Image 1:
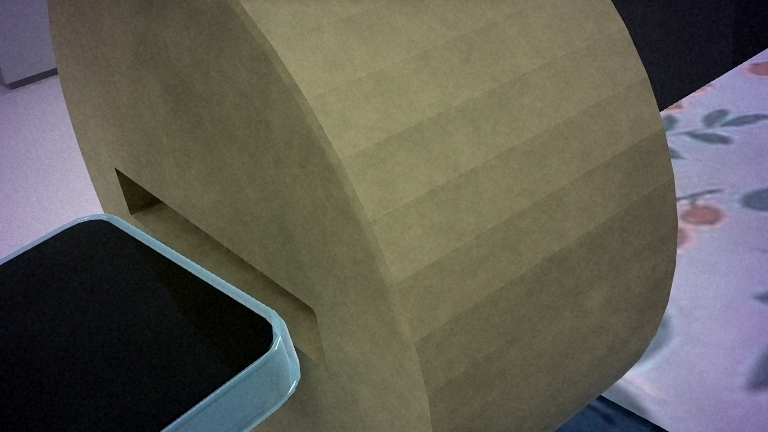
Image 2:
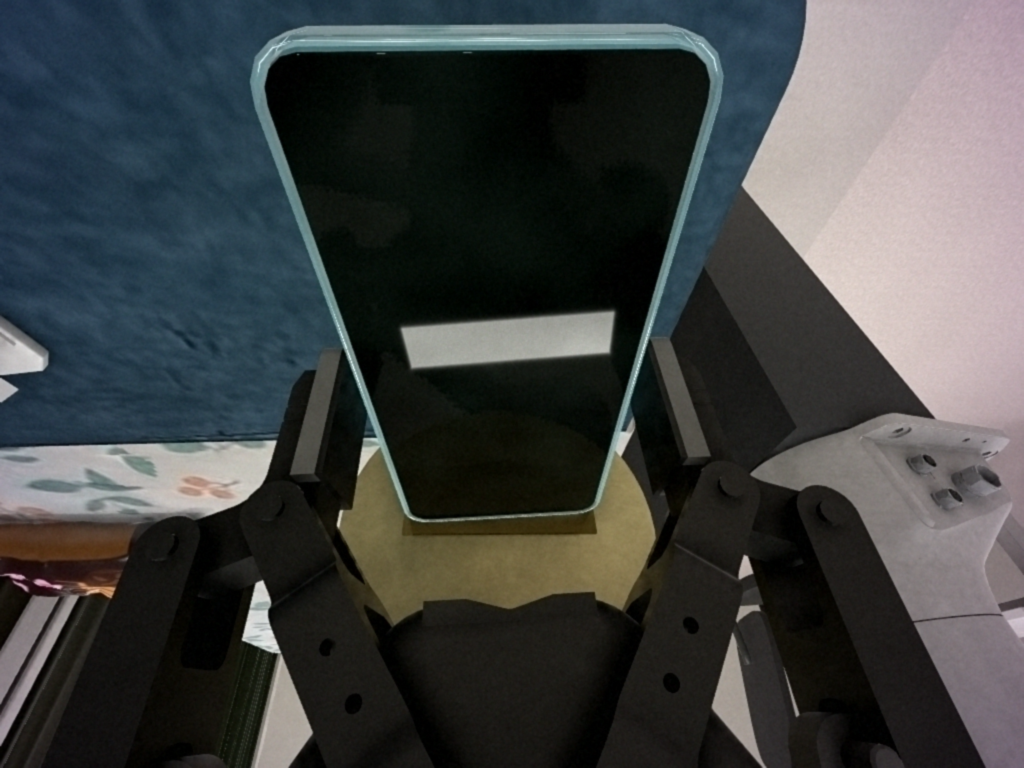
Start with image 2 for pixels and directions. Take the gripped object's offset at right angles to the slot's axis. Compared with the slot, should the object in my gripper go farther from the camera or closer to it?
It should go closer to the camera.
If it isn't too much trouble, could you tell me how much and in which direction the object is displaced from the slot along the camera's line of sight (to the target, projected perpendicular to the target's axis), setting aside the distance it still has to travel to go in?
4.2 mm away from the camera
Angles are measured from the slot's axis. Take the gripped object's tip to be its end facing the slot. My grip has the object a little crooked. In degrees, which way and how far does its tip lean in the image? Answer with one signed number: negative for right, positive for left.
-5°
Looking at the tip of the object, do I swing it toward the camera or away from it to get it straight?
Away
